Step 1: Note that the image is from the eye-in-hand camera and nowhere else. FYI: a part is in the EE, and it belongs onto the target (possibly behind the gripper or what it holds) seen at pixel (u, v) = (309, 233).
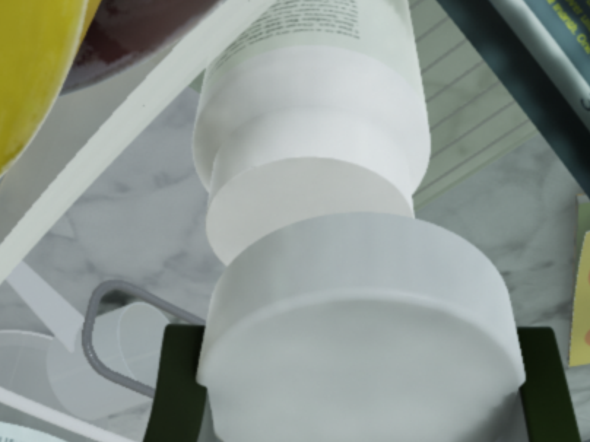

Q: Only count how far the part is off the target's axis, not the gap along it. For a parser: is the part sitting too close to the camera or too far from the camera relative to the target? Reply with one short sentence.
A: It is too close to the camera.
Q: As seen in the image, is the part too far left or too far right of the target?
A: Too far right
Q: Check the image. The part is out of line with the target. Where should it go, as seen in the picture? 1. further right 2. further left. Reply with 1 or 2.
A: 2
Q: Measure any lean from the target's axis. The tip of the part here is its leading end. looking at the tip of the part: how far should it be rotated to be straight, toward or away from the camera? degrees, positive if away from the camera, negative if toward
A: -9°
